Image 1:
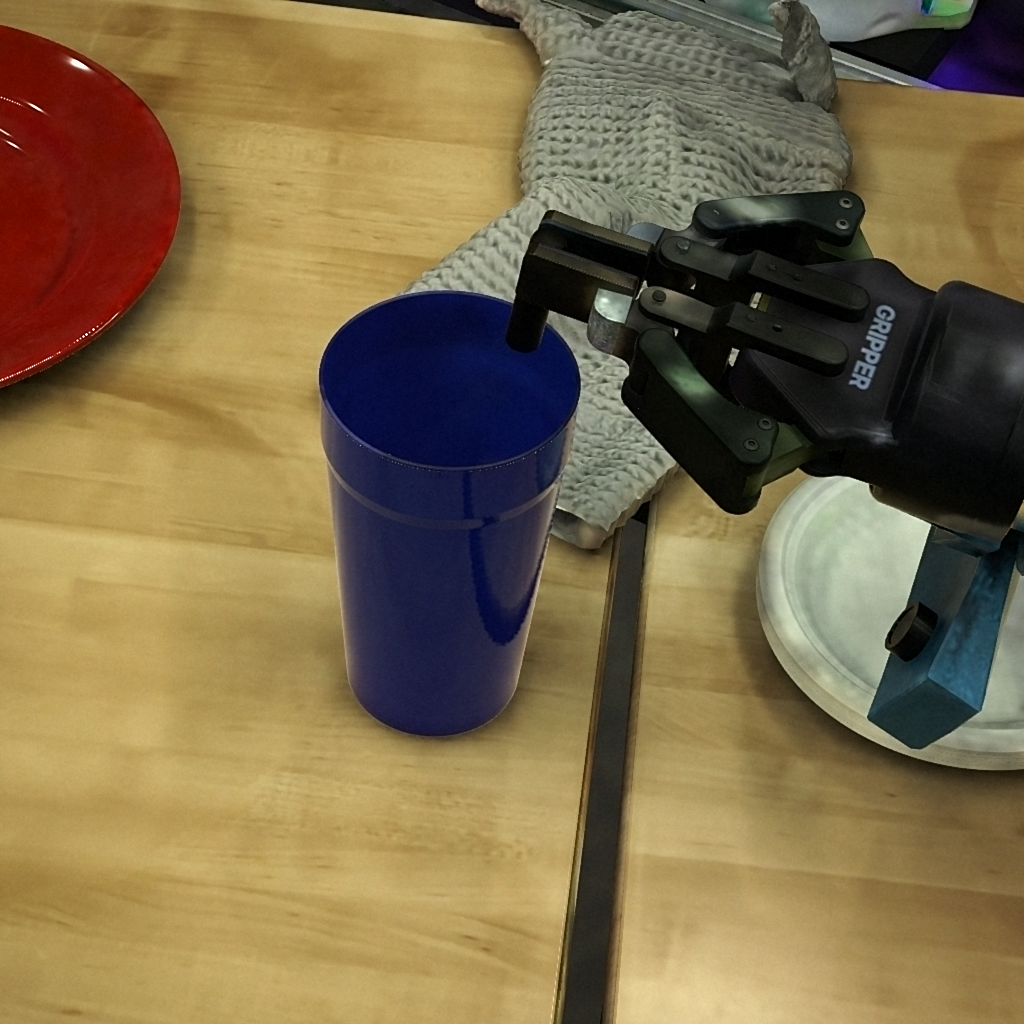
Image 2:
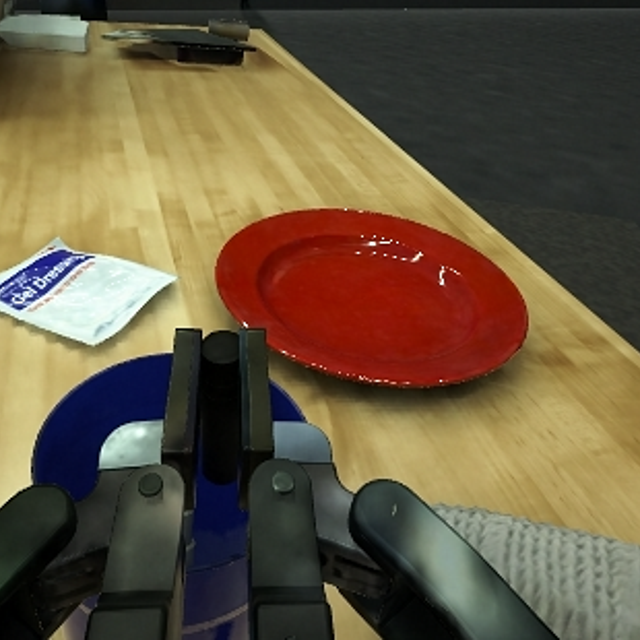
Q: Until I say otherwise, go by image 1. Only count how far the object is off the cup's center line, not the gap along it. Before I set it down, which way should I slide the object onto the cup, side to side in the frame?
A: Left
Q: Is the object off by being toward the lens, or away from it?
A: Away from the lens, 7.2 mm.
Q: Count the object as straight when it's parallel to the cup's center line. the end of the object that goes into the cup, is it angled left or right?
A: left
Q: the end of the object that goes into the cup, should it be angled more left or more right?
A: right
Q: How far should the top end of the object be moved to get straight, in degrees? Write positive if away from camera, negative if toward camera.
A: +6°
